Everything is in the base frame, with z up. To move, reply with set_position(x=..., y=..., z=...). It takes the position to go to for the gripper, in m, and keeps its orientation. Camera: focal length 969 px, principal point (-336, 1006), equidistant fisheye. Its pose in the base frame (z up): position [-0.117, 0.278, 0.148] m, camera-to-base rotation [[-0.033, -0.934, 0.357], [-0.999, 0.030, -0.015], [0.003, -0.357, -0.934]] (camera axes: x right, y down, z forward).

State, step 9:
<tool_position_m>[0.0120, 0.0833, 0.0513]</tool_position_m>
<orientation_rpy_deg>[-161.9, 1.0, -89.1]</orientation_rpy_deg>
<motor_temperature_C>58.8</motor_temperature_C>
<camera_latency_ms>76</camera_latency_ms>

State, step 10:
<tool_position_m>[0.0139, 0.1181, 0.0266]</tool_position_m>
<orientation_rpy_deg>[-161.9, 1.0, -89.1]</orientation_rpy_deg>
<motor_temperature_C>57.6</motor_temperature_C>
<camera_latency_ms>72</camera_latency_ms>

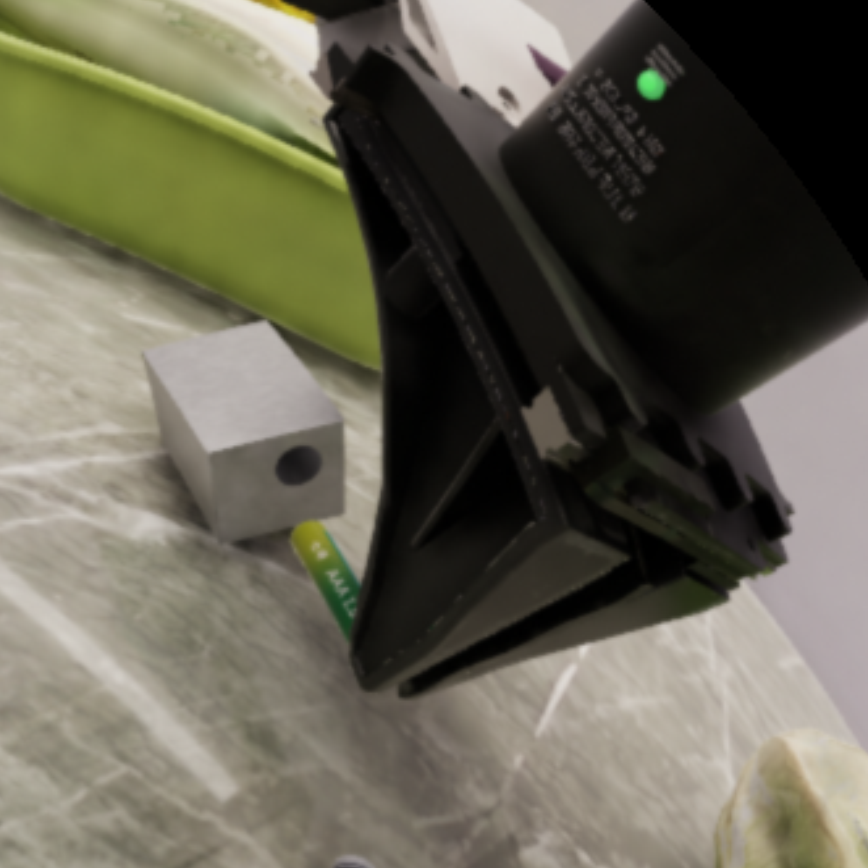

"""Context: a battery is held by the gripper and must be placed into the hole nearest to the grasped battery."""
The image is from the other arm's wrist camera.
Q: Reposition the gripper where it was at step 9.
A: set_position(x=0.0120, y=0.0833, z=0.0513)
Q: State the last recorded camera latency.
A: 72 ms
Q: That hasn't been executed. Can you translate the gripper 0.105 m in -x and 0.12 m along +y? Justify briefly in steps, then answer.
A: Now at [0.0139, 0.1181, 0.0266]
Move by [-0.1050, 0.1200, 0.0000]
x: 0.0139 - 0.1050 = -0.0911
y: 0.1181 + 0.1200 = 0.2381
z: 0.0266 + 0.0000 = 0.0266
So: set_position(x=-0.0911, y=0.2381, z=0.0266)
